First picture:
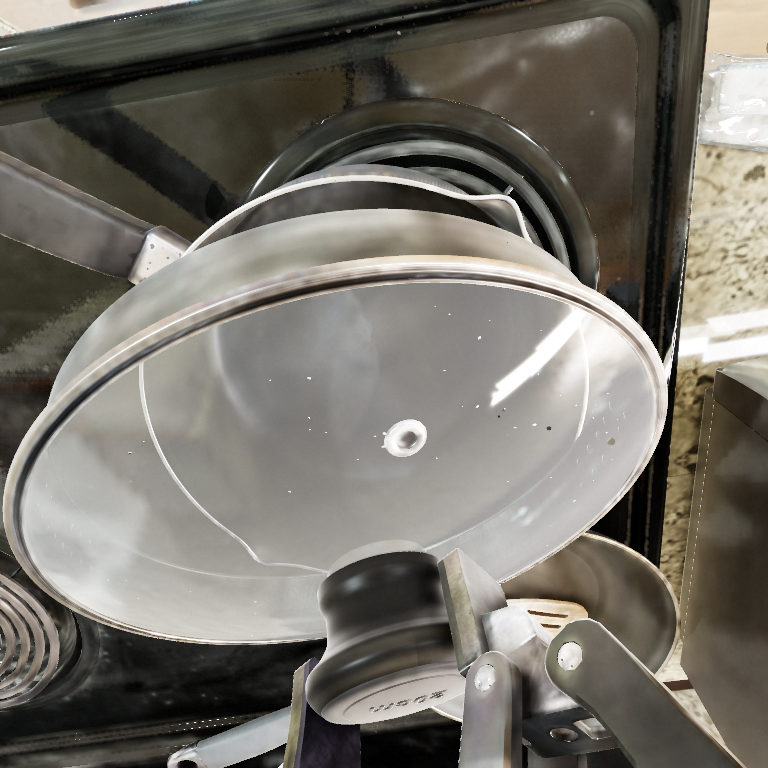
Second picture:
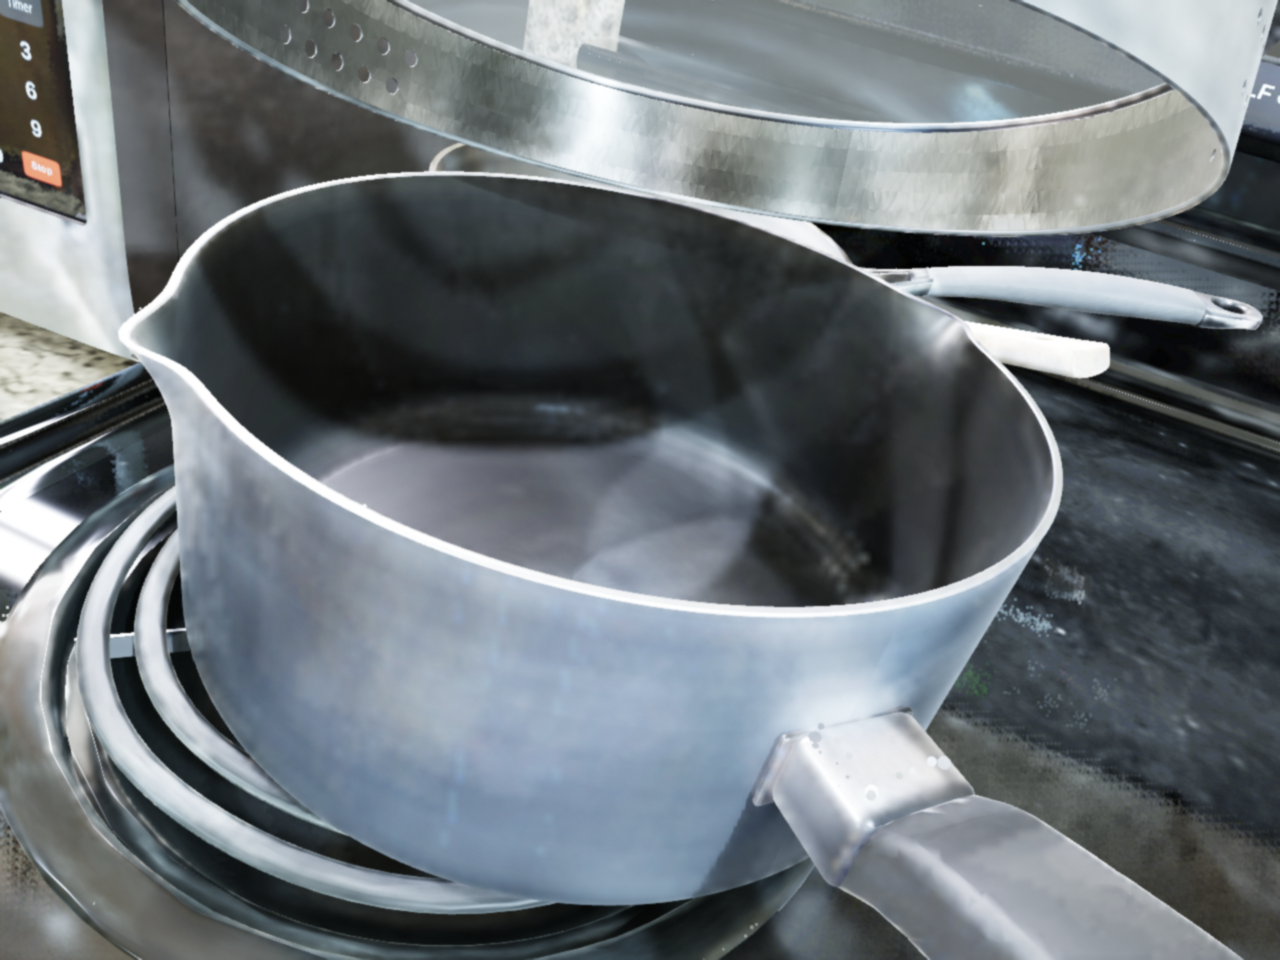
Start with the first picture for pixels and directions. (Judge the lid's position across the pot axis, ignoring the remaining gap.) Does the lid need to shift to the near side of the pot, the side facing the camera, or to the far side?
far
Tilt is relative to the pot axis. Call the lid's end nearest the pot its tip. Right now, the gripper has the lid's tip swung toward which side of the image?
Left
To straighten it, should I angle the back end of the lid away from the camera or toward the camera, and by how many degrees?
Toward the camera, 21 degrees
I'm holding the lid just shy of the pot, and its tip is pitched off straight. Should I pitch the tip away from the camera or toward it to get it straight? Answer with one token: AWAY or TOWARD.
AWAY
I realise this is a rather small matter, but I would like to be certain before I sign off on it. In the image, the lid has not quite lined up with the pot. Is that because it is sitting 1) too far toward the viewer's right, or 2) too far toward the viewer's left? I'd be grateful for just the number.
2
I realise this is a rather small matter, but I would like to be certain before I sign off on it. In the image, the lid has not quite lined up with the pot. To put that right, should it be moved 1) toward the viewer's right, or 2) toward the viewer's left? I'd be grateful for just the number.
1
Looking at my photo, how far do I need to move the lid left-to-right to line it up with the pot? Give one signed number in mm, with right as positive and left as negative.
+4.7 mm
